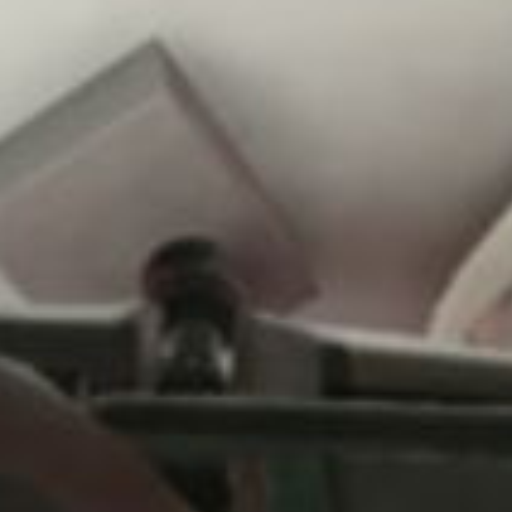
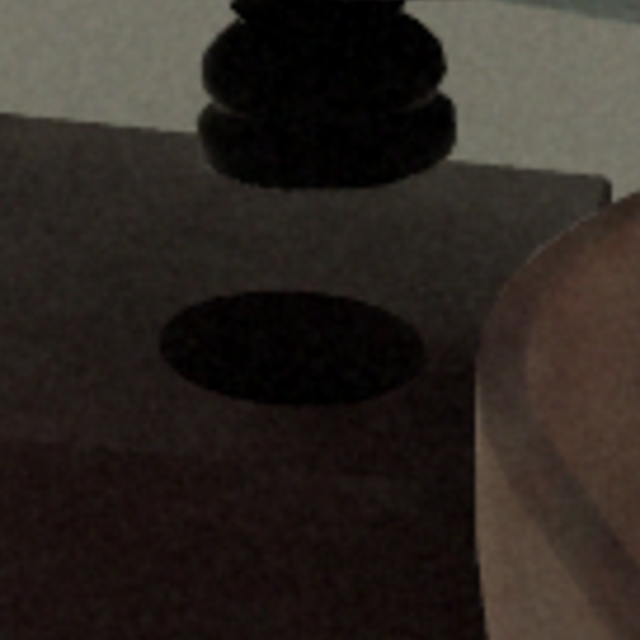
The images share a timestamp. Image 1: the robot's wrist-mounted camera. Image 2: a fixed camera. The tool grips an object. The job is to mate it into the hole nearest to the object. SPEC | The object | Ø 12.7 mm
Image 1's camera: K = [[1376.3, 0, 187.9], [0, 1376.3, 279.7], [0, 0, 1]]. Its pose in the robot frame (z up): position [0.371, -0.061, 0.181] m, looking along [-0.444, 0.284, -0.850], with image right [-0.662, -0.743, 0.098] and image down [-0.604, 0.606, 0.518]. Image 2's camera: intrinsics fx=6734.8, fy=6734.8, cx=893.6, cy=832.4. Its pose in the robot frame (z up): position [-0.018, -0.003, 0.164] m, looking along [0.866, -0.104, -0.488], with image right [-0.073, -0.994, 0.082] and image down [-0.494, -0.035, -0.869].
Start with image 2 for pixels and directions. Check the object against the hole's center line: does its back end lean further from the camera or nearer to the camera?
Further
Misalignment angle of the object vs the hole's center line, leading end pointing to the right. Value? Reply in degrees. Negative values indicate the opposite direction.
+6
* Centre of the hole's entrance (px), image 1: [189, 279]
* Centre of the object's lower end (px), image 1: [196, 305]
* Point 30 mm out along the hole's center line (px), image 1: [213, 409]
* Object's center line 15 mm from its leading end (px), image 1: [192, 370]
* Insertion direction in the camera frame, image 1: [-0.10, -0.52, 0.85]
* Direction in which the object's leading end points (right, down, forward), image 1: [0.04, -0.51, 0.86]
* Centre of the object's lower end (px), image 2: [328, 154]
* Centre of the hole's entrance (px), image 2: [292, 347]
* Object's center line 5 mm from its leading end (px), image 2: [322, 57]
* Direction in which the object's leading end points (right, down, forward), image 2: [0.02, 0.91, 0.41]
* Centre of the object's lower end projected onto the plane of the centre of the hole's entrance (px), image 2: [320, 335]
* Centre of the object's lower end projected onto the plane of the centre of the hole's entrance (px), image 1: [189, 266]
